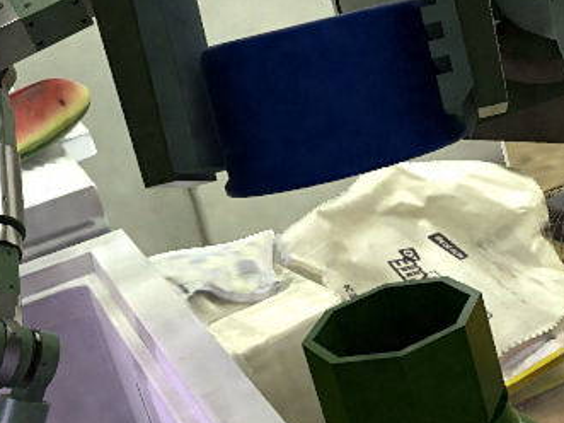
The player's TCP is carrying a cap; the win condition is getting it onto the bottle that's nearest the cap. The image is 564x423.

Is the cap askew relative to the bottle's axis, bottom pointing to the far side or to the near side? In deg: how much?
Near side, 10 degrees
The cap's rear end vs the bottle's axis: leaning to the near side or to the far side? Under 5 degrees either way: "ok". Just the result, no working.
Far side
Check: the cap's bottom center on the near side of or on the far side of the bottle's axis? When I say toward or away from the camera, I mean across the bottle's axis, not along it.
Near side
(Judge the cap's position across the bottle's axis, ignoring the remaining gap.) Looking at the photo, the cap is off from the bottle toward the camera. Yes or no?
Yes
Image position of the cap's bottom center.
[348, 162]
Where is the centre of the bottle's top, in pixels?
[391, 317]
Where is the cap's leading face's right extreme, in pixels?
[467, 131]
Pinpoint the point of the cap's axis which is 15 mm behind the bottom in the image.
[318, 48]
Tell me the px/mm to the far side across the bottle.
2.9
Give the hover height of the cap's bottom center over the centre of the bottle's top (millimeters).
24 mm
